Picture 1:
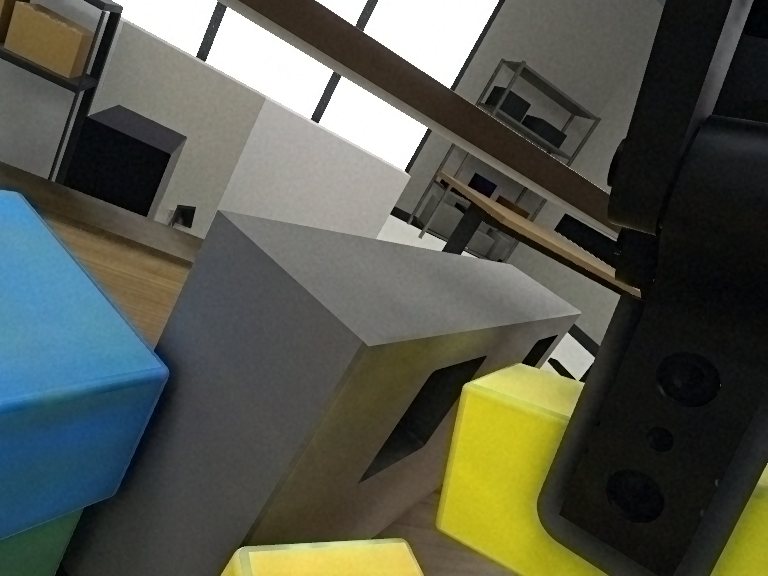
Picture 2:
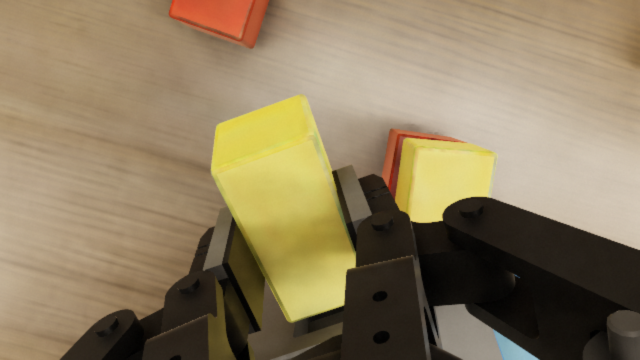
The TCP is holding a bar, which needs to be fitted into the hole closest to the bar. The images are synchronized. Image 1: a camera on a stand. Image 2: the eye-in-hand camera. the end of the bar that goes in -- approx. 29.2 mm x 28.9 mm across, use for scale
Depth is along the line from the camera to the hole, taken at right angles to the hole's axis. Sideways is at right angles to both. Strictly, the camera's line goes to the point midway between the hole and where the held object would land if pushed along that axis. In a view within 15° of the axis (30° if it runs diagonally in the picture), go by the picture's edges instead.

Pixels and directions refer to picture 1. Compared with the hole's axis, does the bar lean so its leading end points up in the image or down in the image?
Down
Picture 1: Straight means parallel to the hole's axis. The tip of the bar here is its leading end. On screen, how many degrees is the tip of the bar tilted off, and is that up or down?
19°, down
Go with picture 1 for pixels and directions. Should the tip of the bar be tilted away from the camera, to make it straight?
No
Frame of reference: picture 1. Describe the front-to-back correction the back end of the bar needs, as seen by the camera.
Leaning away from the camera
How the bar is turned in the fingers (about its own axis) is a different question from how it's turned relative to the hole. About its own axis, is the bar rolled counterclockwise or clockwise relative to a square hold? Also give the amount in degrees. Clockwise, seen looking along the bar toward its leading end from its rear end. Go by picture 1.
1° counterclockwise
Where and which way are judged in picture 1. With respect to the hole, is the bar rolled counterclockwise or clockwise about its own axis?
Counterclockwise
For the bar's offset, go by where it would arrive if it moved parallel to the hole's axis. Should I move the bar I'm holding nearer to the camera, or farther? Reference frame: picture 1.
I should move it farther.
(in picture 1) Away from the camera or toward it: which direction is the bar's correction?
Away from the camera.
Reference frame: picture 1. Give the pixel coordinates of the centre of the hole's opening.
[427, 414]
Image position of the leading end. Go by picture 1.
[477, 435]
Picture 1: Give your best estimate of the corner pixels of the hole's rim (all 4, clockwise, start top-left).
[432, 371], [488, 354], [423, 446], [356, 485]
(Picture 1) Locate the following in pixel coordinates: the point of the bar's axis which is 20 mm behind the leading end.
[575, 476]
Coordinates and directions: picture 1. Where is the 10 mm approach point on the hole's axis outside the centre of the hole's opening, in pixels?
[462, 446]
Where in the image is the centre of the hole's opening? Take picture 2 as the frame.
[335, 304]
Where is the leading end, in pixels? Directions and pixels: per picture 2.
[325, 280]
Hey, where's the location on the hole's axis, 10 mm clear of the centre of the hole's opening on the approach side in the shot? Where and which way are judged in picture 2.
[325, 279]
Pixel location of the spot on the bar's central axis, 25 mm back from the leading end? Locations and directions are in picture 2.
[302, 226]
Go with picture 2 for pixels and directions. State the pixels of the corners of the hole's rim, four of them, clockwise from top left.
[299, 300], [372, 275], [379, 309], [292, 338]
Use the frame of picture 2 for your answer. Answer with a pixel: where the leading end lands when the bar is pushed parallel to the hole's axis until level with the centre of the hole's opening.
[336, 309]
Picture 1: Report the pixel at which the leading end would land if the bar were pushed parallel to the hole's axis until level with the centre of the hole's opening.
[437, 399]
